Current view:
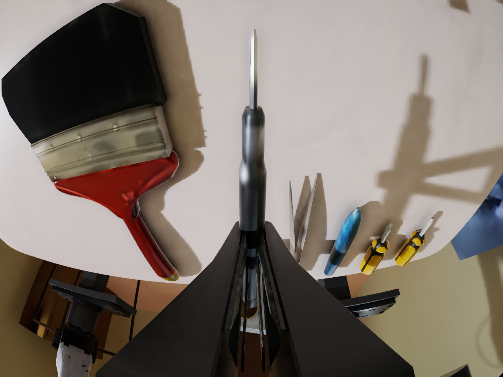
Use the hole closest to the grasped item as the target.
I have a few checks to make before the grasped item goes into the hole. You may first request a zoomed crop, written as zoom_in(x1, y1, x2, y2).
zoom_in(200, 240, 300, 340)
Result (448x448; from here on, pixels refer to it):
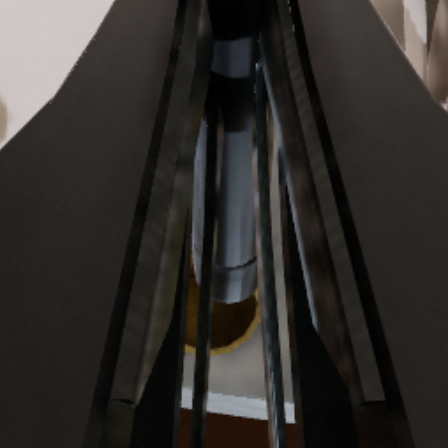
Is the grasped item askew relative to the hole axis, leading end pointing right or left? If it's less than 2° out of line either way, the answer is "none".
left
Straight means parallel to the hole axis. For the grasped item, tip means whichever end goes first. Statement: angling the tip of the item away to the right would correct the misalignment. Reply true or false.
true
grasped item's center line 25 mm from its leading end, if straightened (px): [217, 208]
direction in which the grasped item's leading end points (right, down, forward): [-0.01, 0.79, 0.61]
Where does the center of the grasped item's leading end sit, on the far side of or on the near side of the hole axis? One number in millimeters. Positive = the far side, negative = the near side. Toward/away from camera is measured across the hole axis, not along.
1.7
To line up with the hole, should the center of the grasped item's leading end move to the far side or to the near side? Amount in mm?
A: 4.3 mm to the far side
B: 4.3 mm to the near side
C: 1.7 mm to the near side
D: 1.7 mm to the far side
C
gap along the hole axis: 6.4 mm
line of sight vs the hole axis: 18°
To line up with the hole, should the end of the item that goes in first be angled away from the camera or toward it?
away
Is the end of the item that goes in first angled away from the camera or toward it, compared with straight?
toward
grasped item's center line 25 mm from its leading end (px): [229, 193]
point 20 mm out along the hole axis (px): [196, 257]
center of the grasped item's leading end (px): [228, 271]
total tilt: 6°
